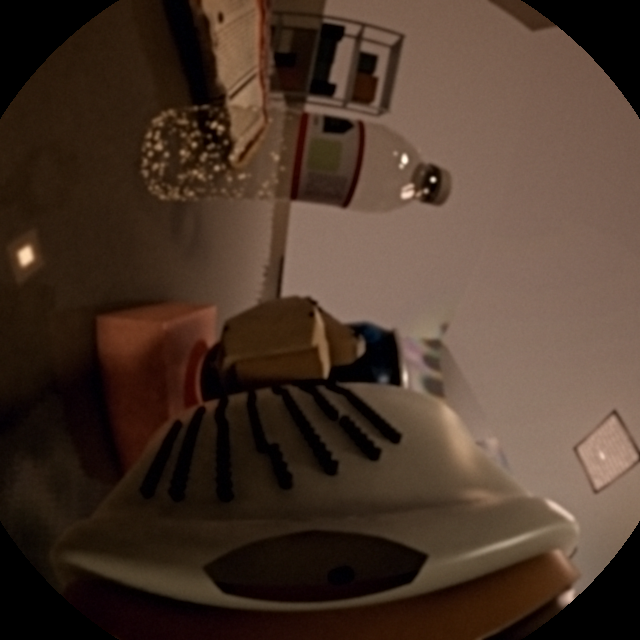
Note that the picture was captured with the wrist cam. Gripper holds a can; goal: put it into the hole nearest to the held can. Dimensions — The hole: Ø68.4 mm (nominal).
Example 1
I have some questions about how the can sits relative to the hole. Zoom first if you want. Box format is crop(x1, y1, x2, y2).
crop(150, 200, 480, 530)
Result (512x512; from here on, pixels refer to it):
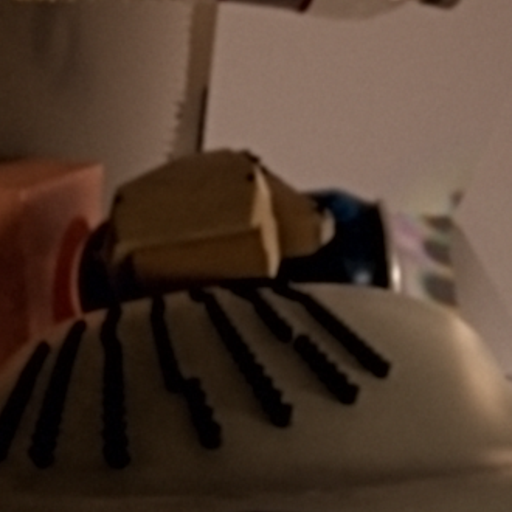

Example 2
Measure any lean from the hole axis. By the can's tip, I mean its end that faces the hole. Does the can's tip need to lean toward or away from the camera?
It needs to lean toward the camera.

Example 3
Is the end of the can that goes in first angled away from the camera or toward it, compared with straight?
away

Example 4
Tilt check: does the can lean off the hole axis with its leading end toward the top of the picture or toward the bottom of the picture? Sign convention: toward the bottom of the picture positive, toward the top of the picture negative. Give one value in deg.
5

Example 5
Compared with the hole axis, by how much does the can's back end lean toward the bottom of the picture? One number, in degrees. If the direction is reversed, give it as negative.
-5

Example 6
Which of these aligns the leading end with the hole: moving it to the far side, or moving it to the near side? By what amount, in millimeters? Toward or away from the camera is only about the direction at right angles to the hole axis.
Hard to tell from this view: somewhere between 0.0 mm and 12.0 mm to the far side. A closer look or another angle would help.
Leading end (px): (108, 285)
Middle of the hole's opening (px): (77, 287)
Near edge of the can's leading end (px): (69, 283)
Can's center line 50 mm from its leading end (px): (208, 283)
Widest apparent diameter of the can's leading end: 118 px
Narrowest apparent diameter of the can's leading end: 69 px
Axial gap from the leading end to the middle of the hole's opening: 16.4 mm
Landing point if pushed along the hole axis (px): (74, 281)
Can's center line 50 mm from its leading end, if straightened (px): (216, 293)
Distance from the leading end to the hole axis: 5.4 mm
